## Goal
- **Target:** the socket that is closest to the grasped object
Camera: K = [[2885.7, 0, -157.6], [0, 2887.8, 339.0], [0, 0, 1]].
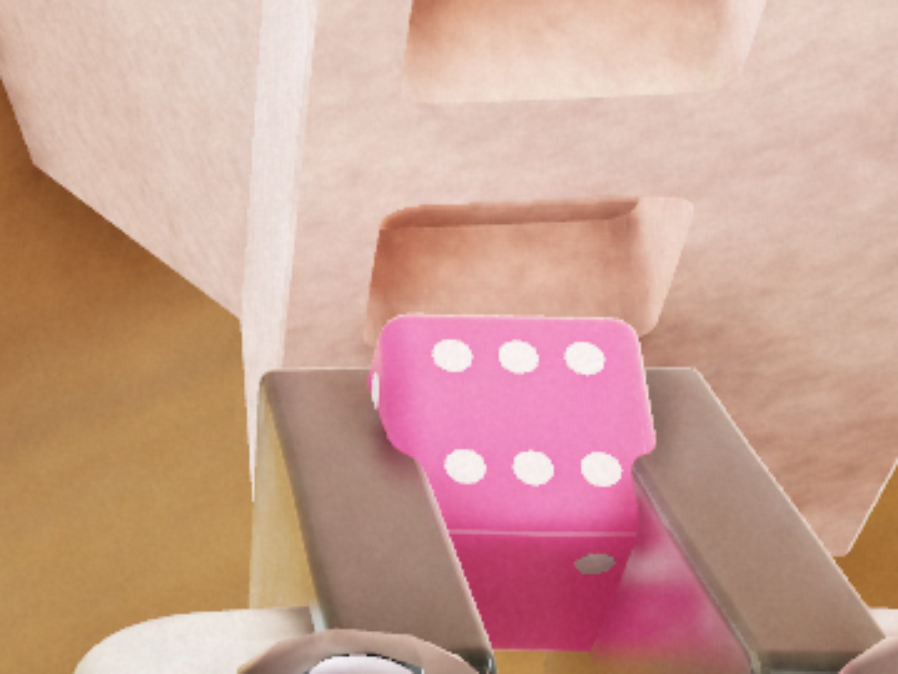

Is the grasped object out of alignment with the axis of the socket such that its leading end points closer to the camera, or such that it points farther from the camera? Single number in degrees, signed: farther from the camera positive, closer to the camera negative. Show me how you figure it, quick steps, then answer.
Leading end at (486,377)
10 mm back along its center line: (506,530)
If it were straight, that would be at (505,541)
The difference has a component of 9.9 px closer to the camera
At about 7.38 px/mm, that's 9.9 / 7.38 = 1.3 mm
Its rear end leans asin(1.3 / 10) = 7° that way, so its leading end points farther from the camera
Final answer: 7

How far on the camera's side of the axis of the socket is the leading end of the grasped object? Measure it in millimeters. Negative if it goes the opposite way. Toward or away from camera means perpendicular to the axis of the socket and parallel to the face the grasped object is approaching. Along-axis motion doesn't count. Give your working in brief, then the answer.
Leading end at (486,377), socket at (522,276)
Gap along the axis ≈ 8.0 mm
Pushed straight in, it lands at (472,252)
Its miss has a component of 30.1 px closer to the camera
Scale that way ≈ 8.32 px/mm
Offset = 30.1 / 8.32 = 3.6 mm
Final answer: 3.6

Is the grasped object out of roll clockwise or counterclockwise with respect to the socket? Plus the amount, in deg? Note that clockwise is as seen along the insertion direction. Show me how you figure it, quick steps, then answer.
Across its leading end, its midline runs from (361,374) to (612,380)
Matched to the socket, that would run from (360,381) to (614,373)
So it's rolled about 5° clockwise
Final answer: 5° clockwise

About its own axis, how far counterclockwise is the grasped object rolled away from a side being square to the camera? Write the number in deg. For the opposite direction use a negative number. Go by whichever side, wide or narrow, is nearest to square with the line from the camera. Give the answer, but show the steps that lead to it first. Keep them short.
Across its leading end, its midline runs from (361,374) to (612,380)
Square to the camera, that would run from (360,392) to (615,361)
So it's rolled about 15° clockwise
Final answer: -15

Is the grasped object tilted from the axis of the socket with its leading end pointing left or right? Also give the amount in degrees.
1° left
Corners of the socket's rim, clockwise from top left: (381,206), (701,194), (651,340), (360,351)
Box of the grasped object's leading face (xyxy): [343, 300, 641, 449]
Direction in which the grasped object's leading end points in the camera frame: [0.02, -0.81, 0.58]
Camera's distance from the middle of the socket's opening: 17.2 cm
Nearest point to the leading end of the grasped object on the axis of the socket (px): (536,400)
